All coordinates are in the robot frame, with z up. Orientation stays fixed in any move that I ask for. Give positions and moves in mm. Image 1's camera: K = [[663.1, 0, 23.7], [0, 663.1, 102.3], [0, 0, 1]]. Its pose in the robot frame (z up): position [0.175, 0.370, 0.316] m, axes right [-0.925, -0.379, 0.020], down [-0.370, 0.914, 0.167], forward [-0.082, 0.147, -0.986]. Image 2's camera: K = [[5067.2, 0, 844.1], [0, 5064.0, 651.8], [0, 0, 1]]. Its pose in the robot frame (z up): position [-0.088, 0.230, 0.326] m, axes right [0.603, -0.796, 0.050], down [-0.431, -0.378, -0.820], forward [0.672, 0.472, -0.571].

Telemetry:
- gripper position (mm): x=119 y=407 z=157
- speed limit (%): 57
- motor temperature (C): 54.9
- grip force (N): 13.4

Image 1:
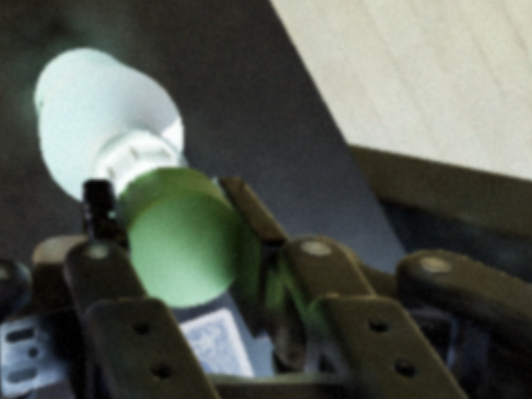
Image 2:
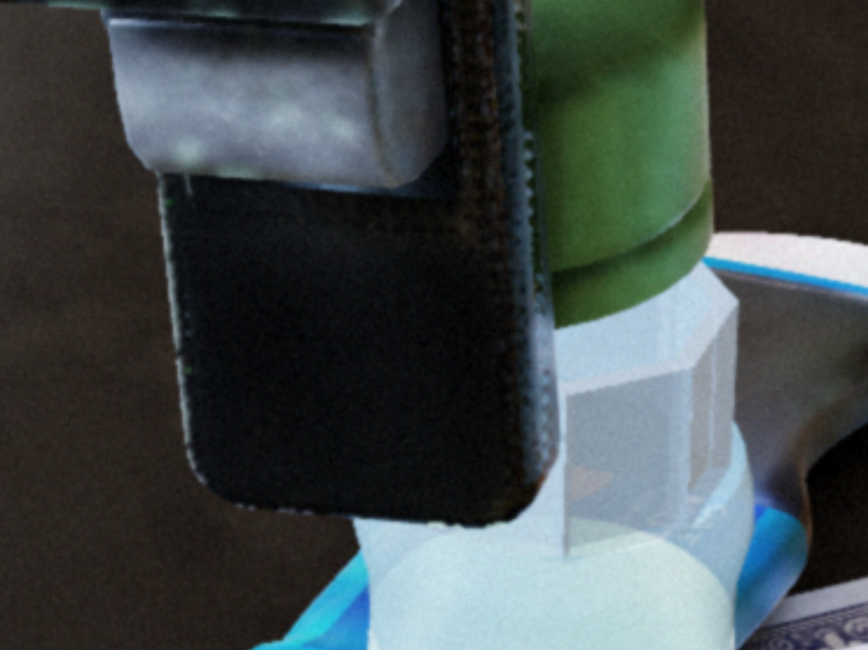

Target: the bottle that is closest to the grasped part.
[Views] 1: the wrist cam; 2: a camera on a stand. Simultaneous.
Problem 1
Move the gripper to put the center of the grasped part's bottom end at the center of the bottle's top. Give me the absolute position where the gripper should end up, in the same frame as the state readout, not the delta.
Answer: x=123 y=405 z=151

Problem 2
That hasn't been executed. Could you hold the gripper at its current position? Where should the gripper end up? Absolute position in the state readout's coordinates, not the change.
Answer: x=119 y=407 z=157
